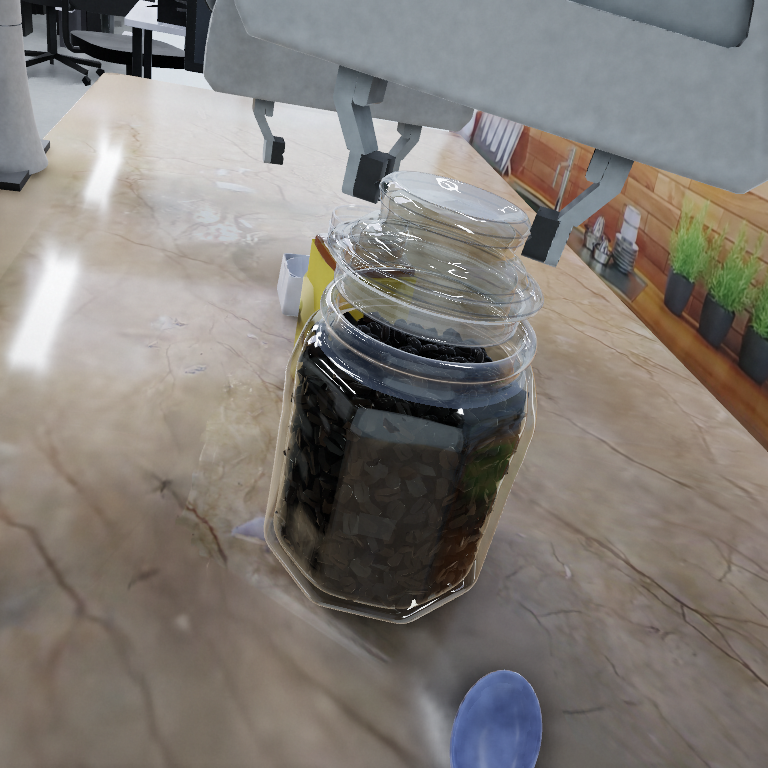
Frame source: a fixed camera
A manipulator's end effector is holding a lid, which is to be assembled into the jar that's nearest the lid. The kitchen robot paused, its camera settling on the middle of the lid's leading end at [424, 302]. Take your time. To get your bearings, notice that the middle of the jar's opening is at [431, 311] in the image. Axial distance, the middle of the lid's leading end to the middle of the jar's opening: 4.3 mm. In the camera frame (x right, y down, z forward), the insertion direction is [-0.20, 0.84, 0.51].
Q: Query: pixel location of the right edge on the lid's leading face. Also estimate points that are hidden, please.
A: [514, 330]
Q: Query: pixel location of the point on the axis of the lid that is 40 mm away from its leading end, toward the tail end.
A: [453, 212]
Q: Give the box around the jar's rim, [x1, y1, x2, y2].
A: [336, 270, 526, 362]
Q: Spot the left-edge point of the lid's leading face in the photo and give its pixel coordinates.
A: [335, 274]
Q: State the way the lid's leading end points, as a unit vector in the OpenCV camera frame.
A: [-0.26, 0.84, 0.47]
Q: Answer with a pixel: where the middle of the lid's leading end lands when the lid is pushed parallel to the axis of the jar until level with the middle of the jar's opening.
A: [422, 311]
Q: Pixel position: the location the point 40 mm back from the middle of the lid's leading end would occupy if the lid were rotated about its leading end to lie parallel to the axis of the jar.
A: [447, 212]
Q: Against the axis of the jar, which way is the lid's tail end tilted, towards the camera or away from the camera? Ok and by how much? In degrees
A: Away, 3°
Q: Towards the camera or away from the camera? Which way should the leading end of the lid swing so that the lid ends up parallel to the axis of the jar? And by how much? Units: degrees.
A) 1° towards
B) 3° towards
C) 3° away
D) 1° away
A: C
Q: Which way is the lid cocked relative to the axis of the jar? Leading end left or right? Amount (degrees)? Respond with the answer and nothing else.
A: Left, 4°
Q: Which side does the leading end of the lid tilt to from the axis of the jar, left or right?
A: Left
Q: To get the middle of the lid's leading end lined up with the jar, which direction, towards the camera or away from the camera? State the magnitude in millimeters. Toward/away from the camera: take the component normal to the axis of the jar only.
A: Away, 2 mm
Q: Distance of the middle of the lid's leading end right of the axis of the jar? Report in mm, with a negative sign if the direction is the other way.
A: -4
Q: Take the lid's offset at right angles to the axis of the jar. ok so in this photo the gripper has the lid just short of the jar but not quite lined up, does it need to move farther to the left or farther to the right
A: farther to the right
